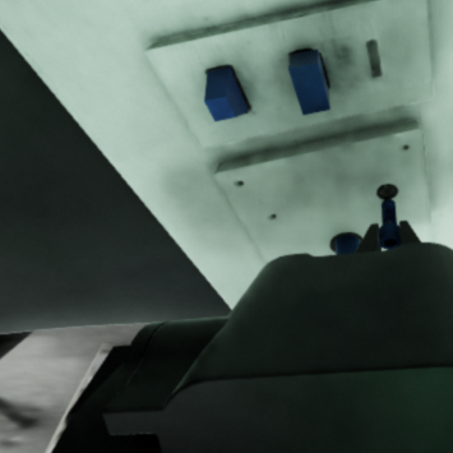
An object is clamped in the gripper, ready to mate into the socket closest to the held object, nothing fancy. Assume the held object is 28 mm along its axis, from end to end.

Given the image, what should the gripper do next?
Swing the object's back end 7 degrees right, pivoting on its leading end. Move the object 1.1 mm right and 4.7 mm closer to the camera. Then slide it straight in.
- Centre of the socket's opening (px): x=387, y=191
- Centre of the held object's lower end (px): x=388, y=203
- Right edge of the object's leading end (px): x=395, y=202
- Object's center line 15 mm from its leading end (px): x=389, y=223
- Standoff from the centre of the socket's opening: 4.5 mm
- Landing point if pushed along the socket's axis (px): x=387, y=197
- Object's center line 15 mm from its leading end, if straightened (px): x=393, y=223
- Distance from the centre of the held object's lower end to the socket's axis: 4.8 mm
